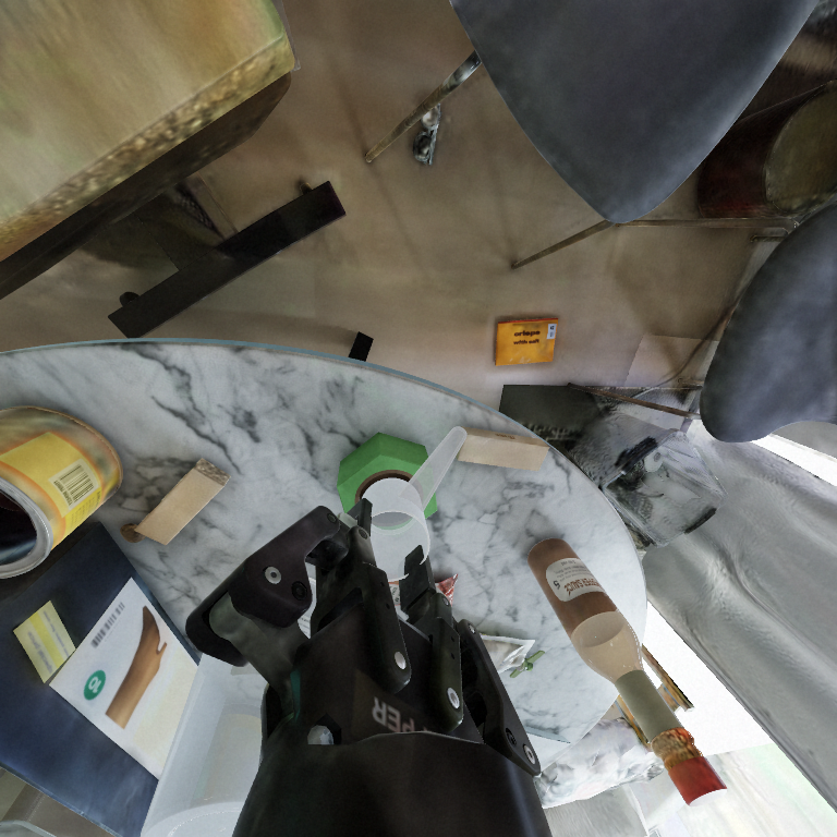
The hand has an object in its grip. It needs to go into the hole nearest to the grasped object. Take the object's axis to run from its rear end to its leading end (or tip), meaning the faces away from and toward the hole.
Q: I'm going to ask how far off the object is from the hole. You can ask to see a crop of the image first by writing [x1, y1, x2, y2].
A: [290, 420, 460, 590]
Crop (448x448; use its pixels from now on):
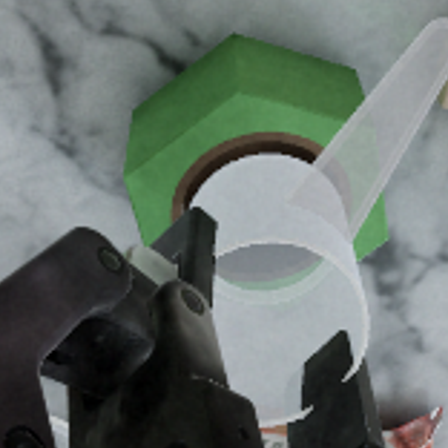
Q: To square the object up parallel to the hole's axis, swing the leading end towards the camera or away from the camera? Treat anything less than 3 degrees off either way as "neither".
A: Towards
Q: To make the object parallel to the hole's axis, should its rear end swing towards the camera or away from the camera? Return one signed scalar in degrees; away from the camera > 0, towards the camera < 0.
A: 11
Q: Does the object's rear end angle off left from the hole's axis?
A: Yes
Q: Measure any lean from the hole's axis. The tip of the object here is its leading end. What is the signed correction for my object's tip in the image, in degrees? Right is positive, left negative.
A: -2°
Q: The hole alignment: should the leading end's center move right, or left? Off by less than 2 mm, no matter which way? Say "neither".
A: neither
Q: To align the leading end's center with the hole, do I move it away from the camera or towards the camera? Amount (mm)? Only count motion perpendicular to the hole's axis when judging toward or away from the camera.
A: 0 mm
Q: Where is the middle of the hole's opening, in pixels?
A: [262, 210]
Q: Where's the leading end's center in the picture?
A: [266, 226]
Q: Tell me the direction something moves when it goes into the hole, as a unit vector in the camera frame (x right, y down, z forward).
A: [-0.15, -0.41, 0.90]
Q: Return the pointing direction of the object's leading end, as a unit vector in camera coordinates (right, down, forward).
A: [-0.09, -0.23, 0.97]
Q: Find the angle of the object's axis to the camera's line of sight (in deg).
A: 29
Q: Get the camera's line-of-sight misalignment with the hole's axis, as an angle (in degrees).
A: 39
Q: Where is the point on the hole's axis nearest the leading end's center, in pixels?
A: [264, 227]
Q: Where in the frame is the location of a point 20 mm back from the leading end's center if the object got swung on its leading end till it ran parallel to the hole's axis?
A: [271, 278]
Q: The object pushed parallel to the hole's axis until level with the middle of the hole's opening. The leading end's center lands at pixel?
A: [264, 209]
